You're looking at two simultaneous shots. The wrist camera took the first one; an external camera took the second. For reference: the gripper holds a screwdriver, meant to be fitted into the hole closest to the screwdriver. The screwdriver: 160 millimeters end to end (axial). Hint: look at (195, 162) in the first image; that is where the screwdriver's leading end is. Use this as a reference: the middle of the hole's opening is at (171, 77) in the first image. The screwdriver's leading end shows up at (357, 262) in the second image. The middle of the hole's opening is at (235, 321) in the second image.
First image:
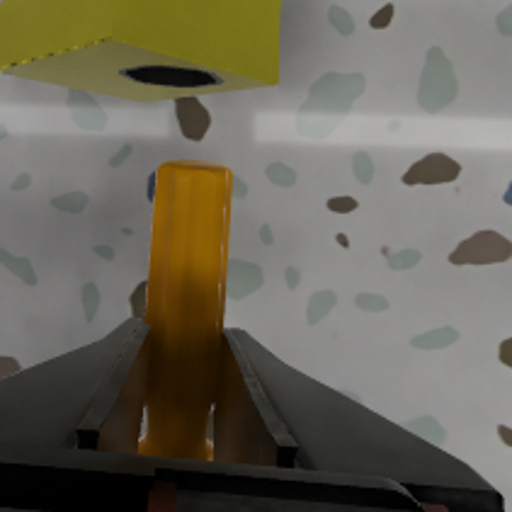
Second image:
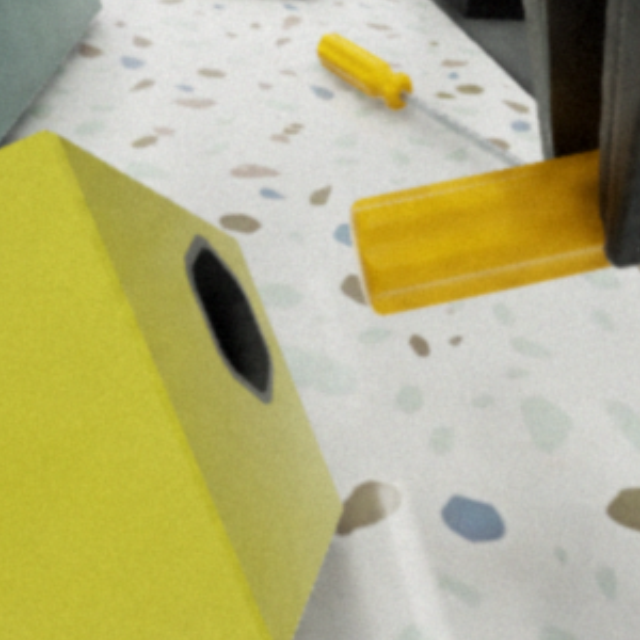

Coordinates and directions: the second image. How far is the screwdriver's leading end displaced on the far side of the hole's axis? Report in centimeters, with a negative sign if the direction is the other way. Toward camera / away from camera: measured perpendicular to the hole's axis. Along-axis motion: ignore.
+0.75

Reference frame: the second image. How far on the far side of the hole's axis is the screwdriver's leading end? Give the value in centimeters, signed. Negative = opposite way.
+0.75
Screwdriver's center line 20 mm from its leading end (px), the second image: (482, 236)
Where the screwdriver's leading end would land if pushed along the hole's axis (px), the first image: (200, 81)
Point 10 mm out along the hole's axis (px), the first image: (168, 119)

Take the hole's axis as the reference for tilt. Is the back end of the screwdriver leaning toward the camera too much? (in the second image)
No

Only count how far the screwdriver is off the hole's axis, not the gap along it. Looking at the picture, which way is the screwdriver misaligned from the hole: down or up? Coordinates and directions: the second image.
Up
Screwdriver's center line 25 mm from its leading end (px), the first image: (187, 274)
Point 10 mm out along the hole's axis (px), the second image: (299, 296)

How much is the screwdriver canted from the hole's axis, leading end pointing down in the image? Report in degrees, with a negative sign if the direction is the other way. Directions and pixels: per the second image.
-9.3
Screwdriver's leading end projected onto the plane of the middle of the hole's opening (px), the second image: (244, 306)

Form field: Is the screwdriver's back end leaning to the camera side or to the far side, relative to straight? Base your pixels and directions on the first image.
The back end leans 10.7° to the far side.

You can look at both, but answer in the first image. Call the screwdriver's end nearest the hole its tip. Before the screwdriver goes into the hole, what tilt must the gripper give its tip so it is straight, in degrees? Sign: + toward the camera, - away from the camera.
-10.7°
